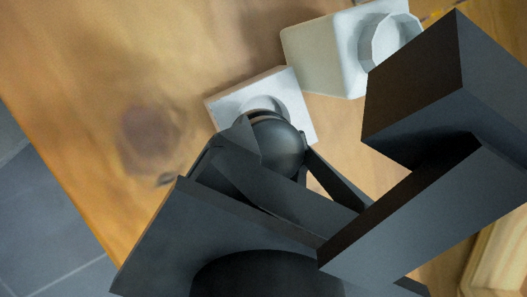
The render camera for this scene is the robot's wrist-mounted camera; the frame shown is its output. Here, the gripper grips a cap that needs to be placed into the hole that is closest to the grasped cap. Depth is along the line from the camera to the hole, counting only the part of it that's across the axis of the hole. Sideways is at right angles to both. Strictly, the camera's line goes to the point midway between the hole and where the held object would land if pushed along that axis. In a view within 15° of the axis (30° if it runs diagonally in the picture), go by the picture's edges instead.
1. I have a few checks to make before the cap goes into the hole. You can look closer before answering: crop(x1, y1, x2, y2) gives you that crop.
crop(180, 60, 340, 220)
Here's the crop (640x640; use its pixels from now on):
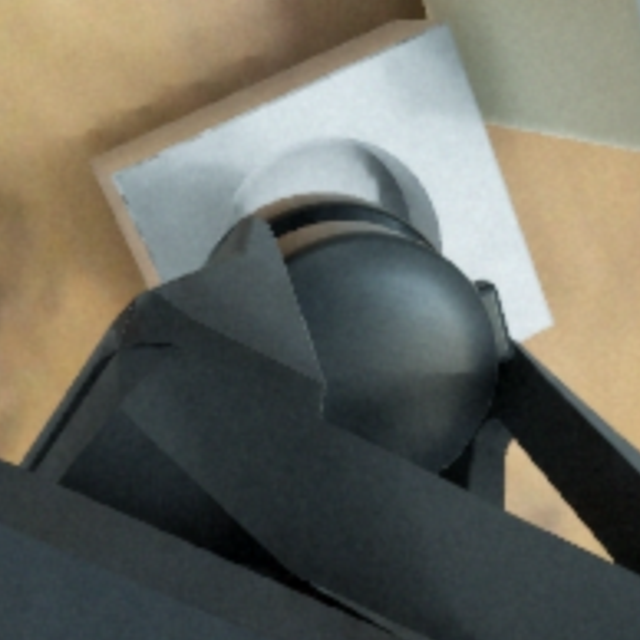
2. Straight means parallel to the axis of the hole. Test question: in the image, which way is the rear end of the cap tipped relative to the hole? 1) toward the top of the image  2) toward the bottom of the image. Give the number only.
2
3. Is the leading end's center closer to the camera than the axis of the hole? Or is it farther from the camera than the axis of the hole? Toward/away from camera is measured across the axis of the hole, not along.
closer
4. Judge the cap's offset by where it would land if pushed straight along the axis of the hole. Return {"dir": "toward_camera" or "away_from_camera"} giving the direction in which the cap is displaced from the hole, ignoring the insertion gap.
{"dir": "toward_camera"}
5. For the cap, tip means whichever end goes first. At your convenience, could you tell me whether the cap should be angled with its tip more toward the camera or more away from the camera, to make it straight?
Toward
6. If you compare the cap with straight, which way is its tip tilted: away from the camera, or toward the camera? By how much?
Away from the camera, 2.9 degrees
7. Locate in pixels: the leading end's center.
(318, 317)
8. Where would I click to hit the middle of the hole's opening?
(333, 255)
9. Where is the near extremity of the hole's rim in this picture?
(233, 195)
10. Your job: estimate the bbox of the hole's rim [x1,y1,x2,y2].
[217, 136, 441, 368]
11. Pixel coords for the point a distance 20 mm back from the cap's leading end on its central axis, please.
(346, 352)
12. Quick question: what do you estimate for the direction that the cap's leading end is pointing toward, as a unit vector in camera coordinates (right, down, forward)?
[-0.22, -0.30, 0.93]
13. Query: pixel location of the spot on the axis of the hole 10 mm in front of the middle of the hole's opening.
(350, 264)
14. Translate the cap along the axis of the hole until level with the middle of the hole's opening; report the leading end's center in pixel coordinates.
(271, 285)
